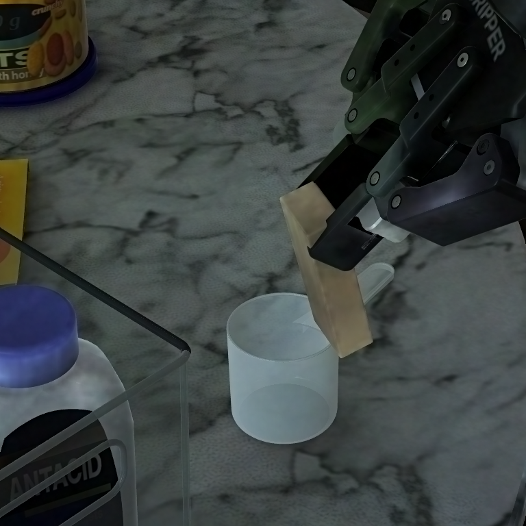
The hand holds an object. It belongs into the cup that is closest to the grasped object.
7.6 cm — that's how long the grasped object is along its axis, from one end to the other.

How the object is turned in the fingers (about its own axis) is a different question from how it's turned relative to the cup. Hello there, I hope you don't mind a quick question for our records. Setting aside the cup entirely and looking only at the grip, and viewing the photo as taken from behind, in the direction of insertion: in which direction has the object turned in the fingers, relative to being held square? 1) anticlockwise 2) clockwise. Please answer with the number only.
1

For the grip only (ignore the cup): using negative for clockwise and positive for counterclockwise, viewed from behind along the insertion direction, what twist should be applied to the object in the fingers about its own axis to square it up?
-14°

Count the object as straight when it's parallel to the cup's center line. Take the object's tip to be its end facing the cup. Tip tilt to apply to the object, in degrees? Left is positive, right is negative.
+10°

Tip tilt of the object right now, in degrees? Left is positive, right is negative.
-10°

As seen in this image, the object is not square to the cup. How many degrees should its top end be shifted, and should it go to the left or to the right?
10 degrees, to the right

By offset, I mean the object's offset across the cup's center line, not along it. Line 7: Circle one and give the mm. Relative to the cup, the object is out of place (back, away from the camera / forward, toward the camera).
Forward, toward the camera, 10.0 mm

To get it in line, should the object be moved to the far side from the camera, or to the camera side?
To the far side from the camera, 10.0 mm.

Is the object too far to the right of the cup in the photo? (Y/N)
Y

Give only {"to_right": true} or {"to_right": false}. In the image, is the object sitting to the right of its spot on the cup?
{"to_right": true}

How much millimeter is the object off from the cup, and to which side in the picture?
25.0 mm to the right

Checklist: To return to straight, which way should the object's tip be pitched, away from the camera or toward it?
The tip should be pitched 13° toward the camera.

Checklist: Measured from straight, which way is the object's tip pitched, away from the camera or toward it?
The tip is pitched 13° away from the camera.
